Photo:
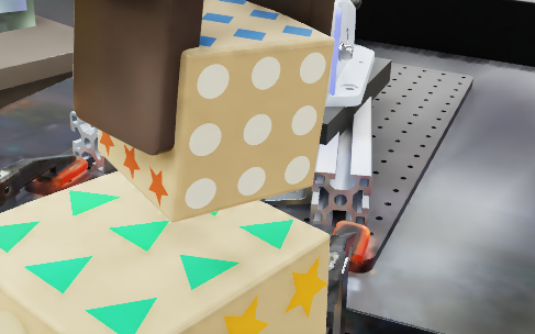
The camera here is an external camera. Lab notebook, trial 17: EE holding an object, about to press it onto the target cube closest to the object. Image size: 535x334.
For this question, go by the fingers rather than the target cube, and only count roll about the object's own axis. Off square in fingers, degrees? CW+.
+13.5°
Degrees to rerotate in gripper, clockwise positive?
-13.5°
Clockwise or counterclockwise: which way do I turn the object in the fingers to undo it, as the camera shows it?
counterclockwise
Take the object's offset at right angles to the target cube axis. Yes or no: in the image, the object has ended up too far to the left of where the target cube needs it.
No
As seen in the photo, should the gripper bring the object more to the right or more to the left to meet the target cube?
It should bring it more to the left.
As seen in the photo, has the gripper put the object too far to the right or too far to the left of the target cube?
It has put it too far to the right.
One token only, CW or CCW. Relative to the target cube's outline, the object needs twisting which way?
CCW
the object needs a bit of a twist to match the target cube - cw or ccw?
ccw
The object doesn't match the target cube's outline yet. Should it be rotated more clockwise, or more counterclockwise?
It should be rotated more counterclockwise.
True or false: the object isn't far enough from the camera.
True
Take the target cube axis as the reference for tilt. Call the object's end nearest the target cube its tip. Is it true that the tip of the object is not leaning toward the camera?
Yes
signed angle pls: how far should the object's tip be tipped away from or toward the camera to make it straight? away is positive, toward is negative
-1.8°
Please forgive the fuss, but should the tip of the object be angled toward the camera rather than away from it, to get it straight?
Yes
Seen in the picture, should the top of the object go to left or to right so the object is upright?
left
